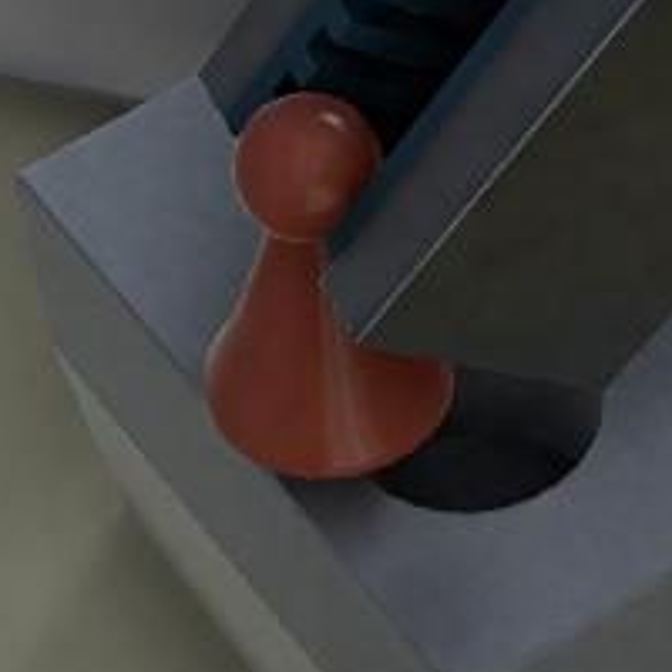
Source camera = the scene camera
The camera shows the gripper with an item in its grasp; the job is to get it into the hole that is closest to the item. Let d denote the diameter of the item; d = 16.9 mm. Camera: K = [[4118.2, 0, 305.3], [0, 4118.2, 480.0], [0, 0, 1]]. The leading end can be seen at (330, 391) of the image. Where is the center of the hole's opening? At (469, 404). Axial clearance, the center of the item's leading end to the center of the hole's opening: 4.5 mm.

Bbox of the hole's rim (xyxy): [336, 299, 603, 512]
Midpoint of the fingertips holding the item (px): (409, 223)
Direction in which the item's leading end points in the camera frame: [0.07, 0.66, 0.75]
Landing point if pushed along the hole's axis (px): (336, 431)

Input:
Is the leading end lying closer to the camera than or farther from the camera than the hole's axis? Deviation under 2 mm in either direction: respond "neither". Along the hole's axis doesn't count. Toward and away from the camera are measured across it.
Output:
neither

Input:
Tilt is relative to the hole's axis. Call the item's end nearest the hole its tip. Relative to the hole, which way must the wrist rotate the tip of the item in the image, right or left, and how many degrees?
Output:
Right, 1.6 degrees

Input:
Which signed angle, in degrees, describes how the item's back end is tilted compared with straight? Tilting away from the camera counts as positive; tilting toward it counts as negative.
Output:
+4.8°
